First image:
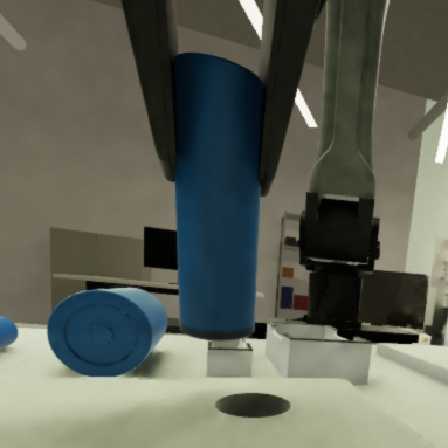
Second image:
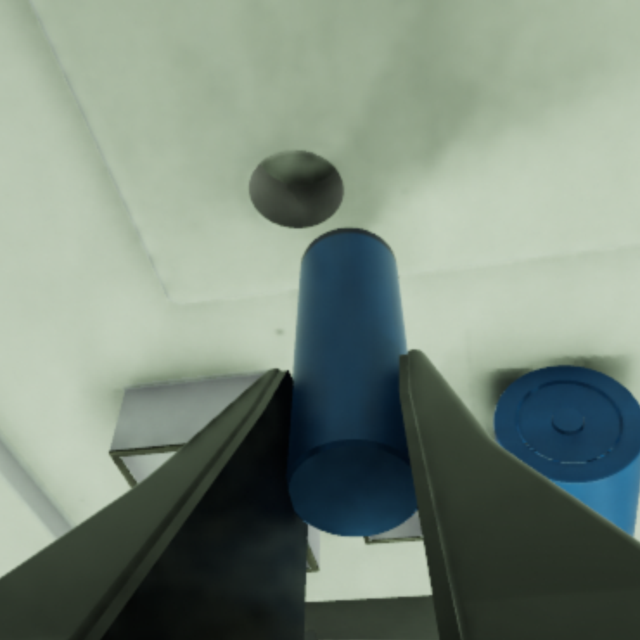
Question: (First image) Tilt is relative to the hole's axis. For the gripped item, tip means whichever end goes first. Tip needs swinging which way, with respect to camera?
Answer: Toward the camera.
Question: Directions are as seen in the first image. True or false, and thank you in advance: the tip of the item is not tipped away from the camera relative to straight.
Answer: False
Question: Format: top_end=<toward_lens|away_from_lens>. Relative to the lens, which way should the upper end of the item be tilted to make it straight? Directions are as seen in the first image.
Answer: top_end=away_from_lens
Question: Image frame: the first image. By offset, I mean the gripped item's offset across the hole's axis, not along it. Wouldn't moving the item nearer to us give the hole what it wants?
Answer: Yes
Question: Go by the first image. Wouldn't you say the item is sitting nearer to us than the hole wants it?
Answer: No
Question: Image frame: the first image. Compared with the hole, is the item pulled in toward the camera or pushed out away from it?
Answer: Pushed out
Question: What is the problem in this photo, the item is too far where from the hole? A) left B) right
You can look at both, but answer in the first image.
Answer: A
